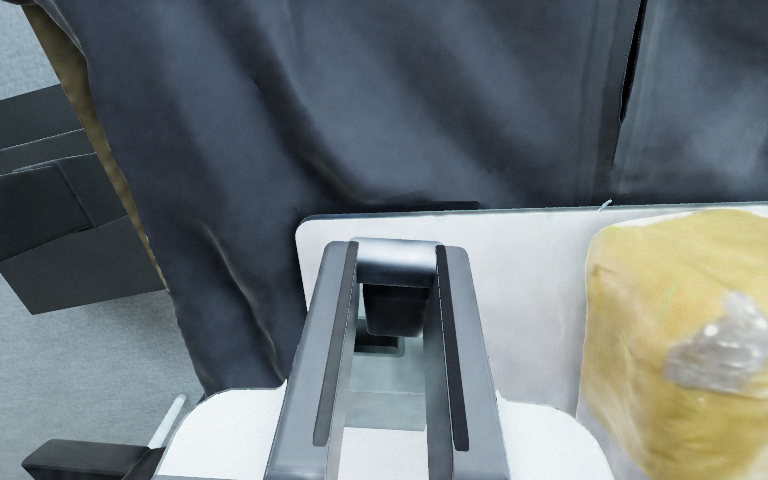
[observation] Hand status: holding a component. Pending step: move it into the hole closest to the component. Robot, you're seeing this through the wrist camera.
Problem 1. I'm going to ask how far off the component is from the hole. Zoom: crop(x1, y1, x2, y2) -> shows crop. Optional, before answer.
crop(300, 230, 500, 430)
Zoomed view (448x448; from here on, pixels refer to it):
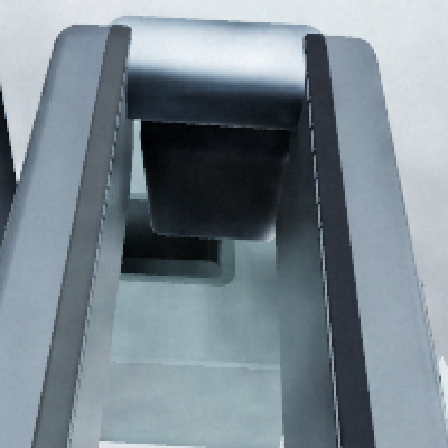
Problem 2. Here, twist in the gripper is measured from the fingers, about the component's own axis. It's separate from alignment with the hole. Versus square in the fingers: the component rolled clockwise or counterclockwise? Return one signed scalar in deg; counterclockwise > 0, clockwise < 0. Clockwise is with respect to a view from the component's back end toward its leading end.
-1
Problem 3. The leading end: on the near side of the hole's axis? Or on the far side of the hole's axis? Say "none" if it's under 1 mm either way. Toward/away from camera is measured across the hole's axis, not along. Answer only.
near side
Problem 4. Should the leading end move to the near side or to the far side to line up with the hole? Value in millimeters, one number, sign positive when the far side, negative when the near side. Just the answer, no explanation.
4.0
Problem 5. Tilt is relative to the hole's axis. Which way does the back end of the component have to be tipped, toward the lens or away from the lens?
Away from the lens
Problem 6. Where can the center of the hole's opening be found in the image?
[164, 236]
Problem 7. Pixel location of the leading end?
[213, 207]
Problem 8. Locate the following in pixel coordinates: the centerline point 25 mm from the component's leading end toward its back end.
[219, 46]
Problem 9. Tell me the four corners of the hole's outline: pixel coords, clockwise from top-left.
[110, 198], [224, 203], [223, 278], [98, 272]
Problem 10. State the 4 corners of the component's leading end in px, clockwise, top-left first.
[156, 169], [275, 176], [276, 248], [148, 240]
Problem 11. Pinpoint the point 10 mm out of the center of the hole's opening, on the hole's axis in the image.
[161, 189]
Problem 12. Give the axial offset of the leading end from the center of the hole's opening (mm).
12.6 mm
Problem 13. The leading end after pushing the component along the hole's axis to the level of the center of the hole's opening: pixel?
[212, 266]
